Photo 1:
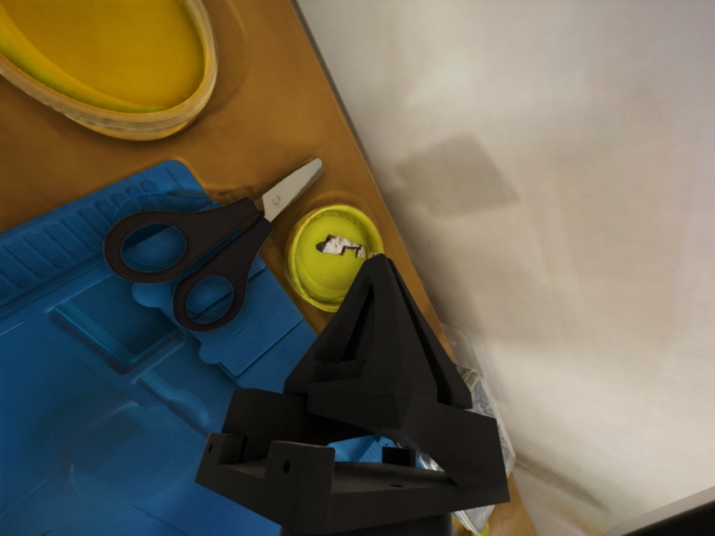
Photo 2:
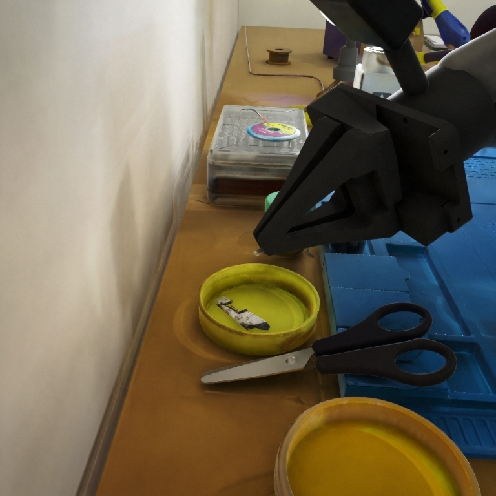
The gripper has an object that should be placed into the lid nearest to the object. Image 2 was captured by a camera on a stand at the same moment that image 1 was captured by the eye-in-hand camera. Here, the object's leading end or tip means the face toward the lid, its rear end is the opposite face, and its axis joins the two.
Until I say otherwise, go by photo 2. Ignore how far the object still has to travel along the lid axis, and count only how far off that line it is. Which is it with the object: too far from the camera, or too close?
Too close to the camera, 1.3 mm.
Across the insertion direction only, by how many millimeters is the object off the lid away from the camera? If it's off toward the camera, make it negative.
-1.3 mm
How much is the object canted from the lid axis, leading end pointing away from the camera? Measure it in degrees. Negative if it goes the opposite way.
-1
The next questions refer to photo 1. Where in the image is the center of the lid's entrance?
[343, 258]
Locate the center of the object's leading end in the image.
[370, 259]
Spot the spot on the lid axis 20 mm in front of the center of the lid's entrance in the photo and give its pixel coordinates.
[361, 260]
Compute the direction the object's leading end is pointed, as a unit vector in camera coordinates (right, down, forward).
[-0.58, -0.10, 0.81]
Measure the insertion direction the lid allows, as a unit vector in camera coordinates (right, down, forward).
[-0.58, -0.09, 0.81]
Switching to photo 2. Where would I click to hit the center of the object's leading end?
[260, 253]
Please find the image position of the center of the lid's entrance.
[258, 295]
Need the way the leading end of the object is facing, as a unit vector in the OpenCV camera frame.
[-0.05, 0.87, 0.49]
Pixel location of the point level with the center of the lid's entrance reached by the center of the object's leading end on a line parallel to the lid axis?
[257, 296]
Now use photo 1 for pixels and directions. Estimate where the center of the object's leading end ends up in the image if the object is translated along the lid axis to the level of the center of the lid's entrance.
[343, 256]
